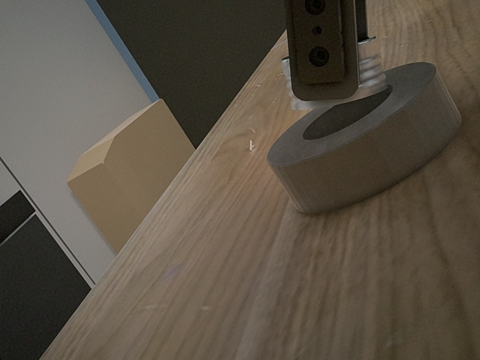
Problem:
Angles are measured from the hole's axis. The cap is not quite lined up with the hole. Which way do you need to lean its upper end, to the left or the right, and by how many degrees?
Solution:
To the left, 17.3°

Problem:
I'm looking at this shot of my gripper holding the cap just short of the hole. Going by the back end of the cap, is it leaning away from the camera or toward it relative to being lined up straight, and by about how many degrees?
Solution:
Away from the camera, 5.3°
